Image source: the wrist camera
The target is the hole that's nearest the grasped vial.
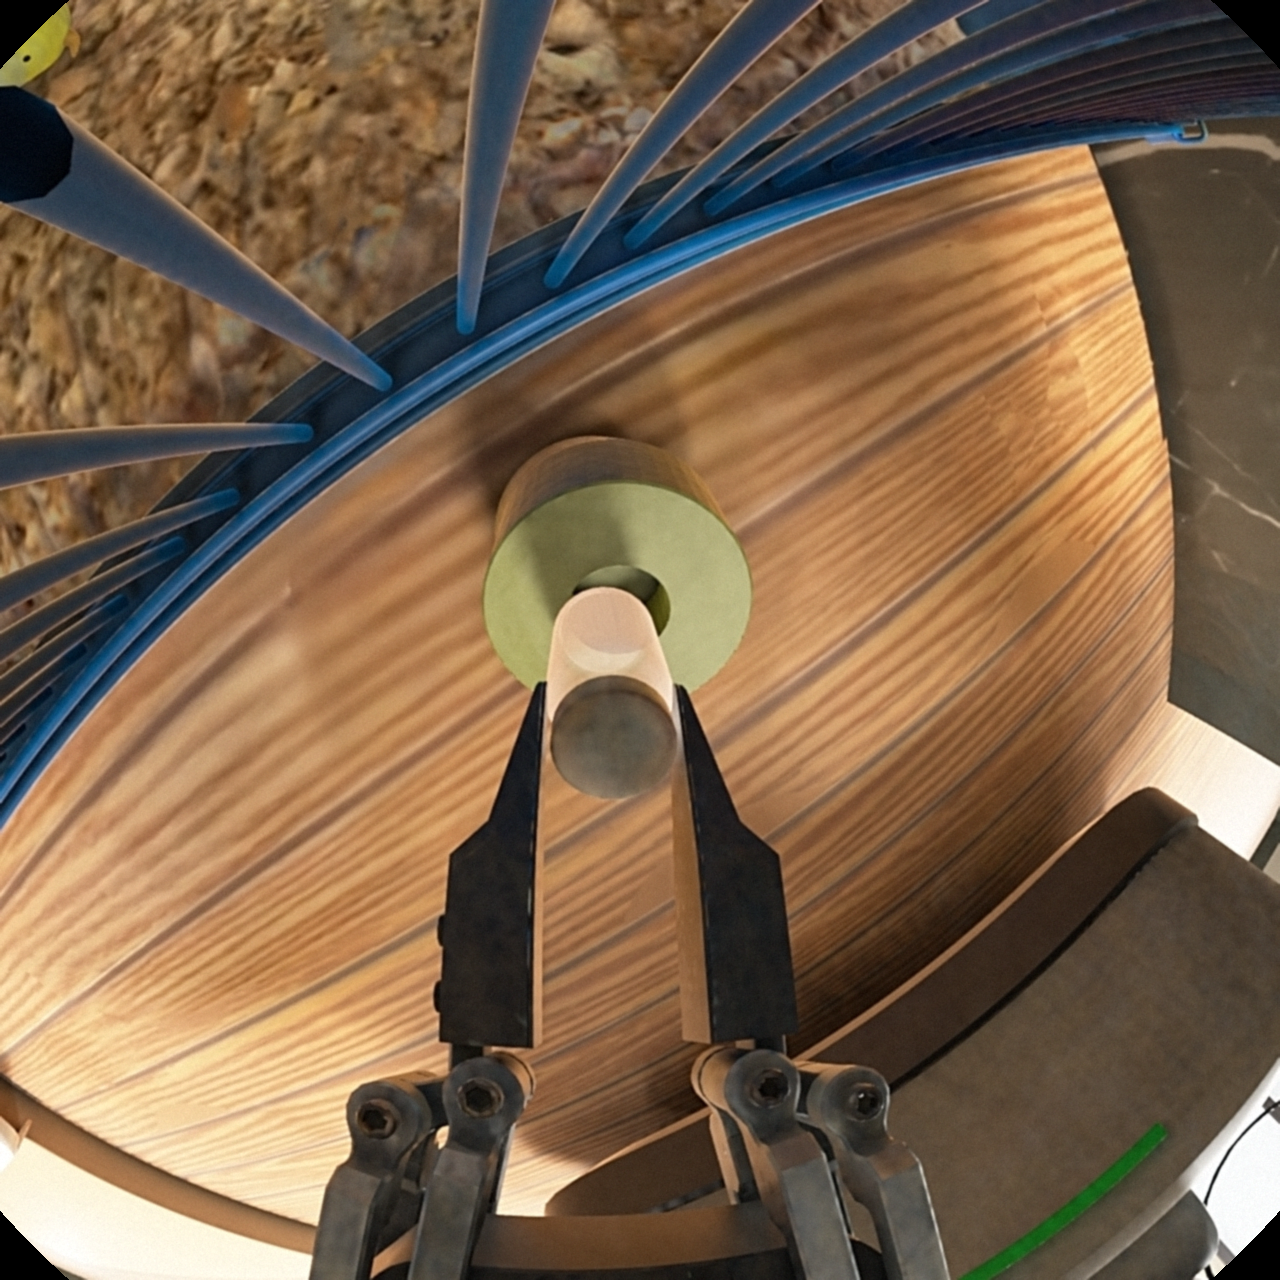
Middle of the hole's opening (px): (619, 611)
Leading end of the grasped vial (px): (603, 633)
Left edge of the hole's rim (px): (567, 616)
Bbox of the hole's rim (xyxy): [567, 565, 670, 654]
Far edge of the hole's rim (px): (622, 654)
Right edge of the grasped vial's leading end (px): (652, 628)
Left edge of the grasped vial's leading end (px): (554, 638)
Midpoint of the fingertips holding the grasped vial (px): (610, 686)
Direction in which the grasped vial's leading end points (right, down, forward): [-0.09, -0.35, 0.93]
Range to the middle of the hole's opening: 14.1 cm
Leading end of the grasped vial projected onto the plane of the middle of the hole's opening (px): (602, 620)
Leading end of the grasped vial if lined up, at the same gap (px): (620, 624)
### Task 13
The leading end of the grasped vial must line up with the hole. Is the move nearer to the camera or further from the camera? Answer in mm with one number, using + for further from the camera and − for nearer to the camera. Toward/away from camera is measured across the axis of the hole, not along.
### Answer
-1.9
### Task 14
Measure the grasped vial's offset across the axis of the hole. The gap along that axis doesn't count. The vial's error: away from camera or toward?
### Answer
Away from the camera.
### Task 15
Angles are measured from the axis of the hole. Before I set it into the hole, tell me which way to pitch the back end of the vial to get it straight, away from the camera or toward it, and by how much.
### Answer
Away from the camera by 13.7°
